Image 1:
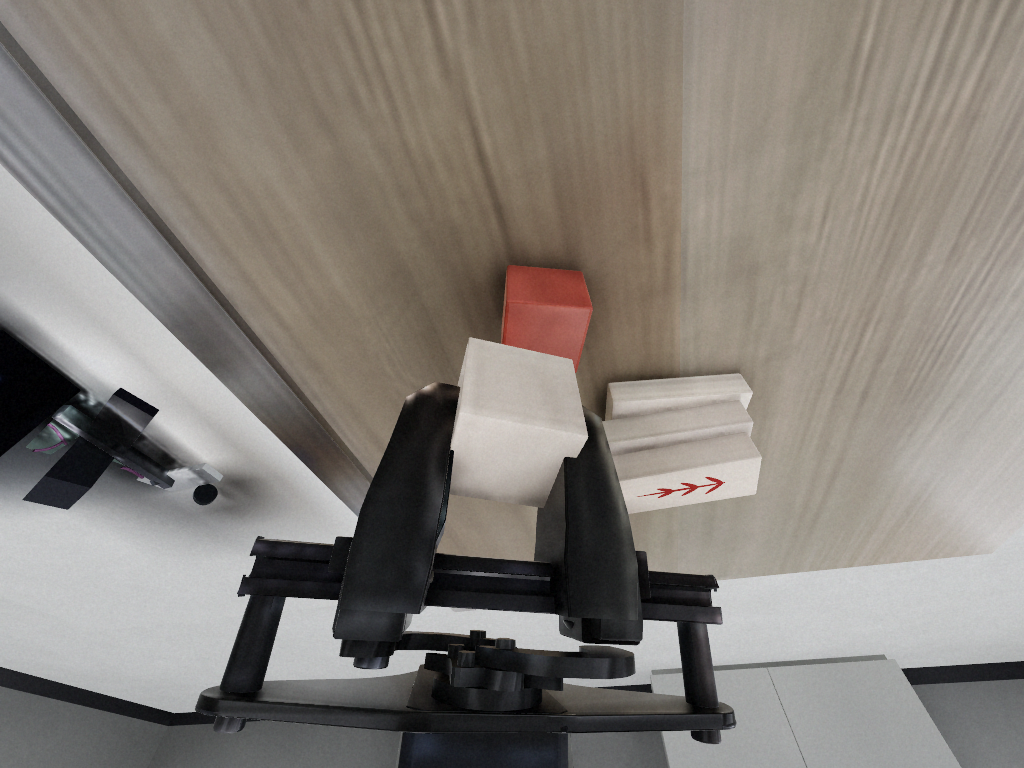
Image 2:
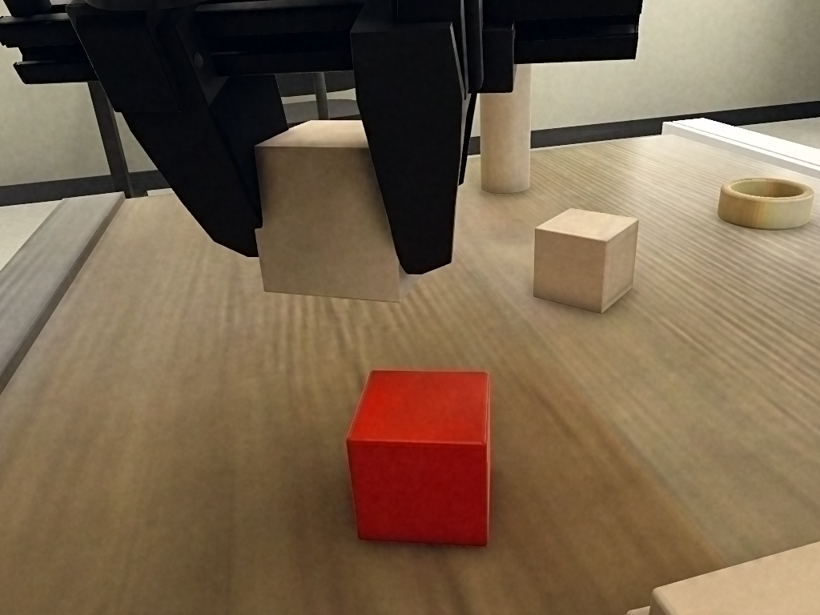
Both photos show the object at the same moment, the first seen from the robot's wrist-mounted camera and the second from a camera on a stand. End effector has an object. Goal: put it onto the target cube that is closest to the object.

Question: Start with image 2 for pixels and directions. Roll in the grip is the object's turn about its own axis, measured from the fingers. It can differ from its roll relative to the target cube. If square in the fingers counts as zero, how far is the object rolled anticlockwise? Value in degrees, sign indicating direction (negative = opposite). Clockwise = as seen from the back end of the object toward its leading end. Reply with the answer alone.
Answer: -6
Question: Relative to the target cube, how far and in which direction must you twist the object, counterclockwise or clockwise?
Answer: Twist it 10° counterclockwise.
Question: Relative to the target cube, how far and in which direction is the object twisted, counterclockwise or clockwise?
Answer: It's twisted 10° clockwise.
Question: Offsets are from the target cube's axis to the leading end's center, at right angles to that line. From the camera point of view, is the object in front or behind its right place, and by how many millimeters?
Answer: Behind, 5.7 mm
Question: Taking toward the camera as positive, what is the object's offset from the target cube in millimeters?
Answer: -5.7 mm
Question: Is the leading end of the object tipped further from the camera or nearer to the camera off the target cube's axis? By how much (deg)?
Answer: nearer, 1°
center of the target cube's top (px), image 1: (544, 340)
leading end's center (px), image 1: (508, 387)
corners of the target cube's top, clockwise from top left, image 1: (505, 300), (594, 307), (577, 374), (499, 369)
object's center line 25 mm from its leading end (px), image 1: (508, 455)
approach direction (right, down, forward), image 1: [0.00, -0.66, 0.75]
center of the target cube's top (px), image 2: (422, 402)
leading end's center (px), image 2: (357, 271)
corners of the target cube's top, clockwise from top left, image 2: (369, 367), (490, 369), (487, 444), (343, 440)
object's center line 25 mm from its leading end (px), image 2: (346, 150)
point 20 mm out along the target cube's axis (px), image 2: (417, 321)
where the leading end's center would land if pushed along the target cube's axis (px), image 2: (369, 392)
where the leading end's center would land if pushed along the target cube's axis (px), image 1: (509, 329)
